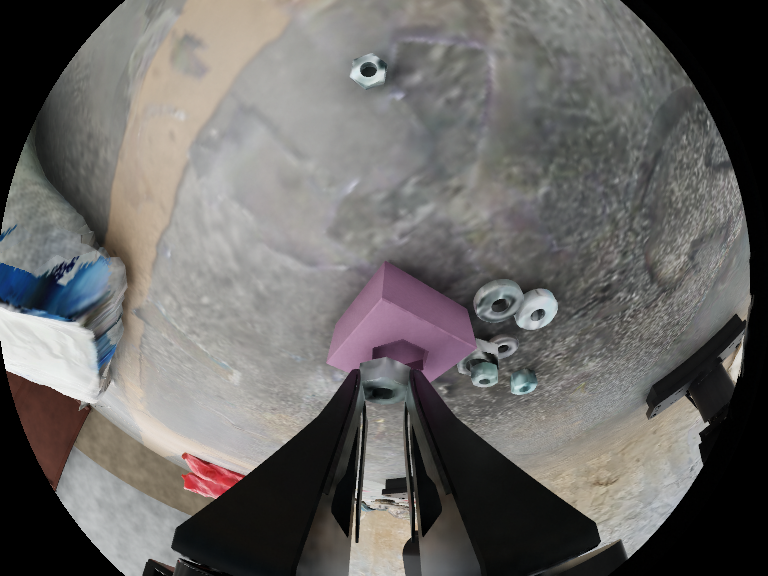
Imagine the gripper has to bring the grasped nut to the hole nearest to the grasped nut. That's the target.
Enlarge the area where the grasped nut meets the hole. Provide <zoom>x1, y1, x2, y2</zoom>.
<zoom>280, 260, 450, 430</zoom>
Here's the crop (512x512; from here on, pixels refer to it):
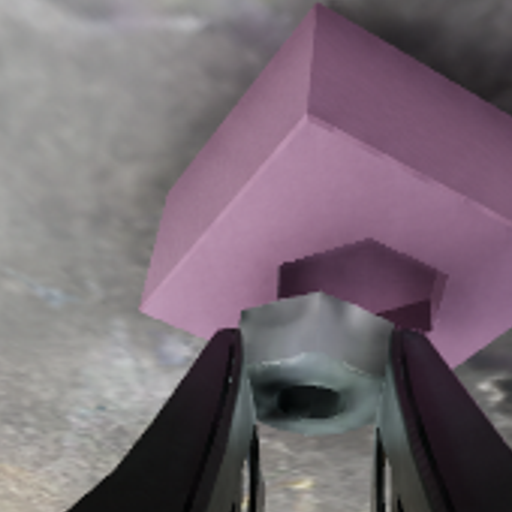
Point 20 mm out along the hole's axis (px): (356, 432)
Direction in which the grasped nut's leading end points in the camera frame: [0.06, -0.62, 0.78]
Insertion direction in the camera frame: [0.05, -0.60, 0.80]
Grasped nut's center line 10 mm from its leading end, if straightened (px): (311, 401)

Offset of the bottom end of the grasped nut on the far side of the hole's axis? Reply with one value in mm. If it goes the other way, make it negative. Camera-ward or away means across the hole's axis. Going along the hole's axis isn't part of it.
+0.3
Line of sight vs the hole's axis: 52 degrees

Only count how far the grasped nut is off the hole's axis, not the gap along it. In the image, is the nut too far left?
Yes

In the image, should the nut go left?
No
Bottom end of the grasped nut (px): (315, 336)
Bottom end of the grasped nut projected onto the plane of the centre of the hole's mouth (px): (317, 300)
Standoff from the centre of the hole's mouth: 5.8 mm
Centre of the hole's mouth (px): (359, 300)
